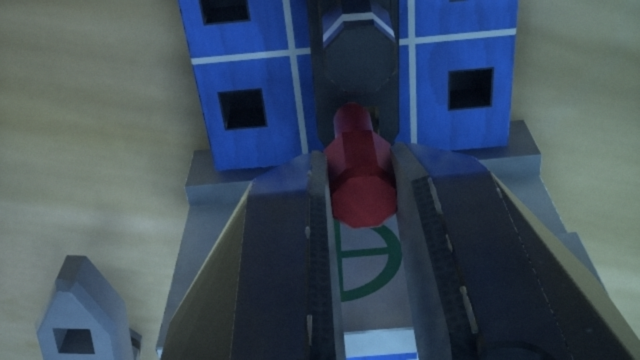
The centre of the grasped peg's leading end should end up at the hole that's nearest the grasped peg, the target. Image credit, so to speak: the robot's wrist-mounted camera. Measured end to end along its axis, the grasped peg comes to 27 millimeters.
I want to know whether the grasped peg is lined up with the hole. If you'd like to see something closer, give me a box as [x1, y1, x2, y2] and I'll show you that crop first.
[250, 20, 450, 220]
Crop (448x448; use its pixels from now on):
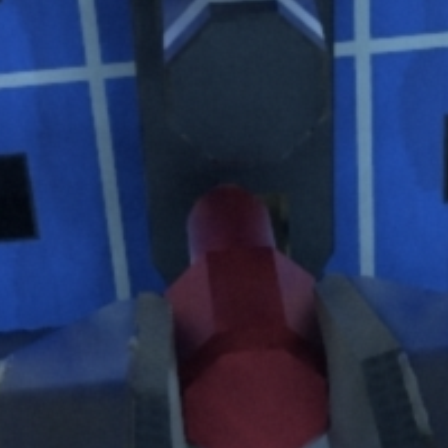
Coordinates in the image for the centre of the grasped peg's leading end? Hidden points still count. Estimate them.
(225, 206)
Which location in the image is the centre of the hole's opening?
(242, 236)
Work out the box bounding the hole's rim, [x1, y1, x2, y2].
[191, 191, 290, 280]
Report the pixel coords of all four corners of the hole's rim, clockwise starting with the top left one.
(191, 198), (288, 191), (290, 274), (197, 280)
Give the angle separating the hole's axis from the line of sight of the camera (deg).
31°
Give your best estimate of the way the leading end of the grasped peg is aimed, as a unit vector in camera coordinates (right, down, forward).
[-0.03, -0.57, 0.82]
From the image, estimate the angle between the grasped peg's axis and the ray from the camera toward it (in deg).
29°
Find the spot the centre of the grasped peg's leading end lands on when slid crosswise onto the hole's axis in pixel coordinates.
(242, 244)
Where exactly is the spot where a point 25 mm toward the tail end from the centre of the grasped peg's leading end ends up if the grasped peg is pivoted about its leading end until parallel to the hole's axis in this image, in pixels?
(244, 393)
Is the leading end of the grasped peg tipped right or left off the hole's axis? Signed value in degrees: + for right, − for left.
-1
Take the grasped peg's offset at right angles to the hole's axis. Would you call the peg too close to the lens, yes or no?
Yes
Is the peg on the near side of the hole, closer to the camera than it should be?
Yes
